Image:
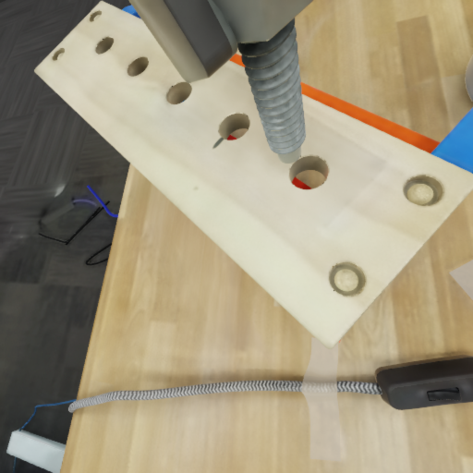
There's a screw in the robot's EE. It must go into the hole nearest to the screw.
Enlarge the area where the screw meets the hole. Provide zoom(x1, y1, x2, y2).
zoom(190, 10, 430, 250)
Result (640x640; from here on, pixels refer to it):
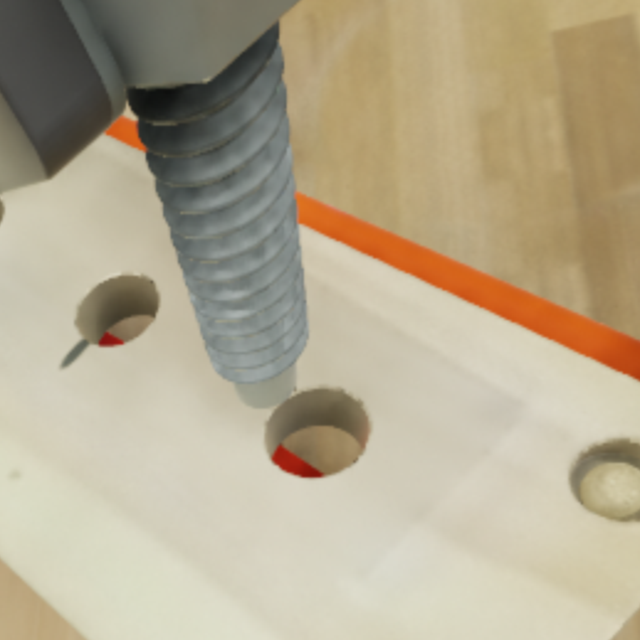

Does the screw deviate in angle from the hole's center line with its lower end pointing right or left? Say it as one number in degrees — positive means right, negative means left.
2

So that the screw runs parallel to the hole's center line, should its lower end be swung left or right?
left

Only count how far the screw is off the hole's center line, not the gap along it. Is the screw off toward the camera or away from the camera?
toward the camera
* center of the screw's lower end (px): (266, 384)
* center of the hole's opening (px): (315, 431)
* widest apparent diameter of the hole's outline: 107 px
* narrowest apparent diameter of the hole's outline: 88 px
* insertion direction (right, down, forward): [0.28, 0.29, 0.92]
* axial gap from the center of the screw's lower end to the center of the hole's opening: 13.9 mm
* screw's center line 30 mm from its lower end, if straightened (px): (235, 157)
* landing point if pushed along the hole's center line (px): (274, 443)
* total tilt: 3°
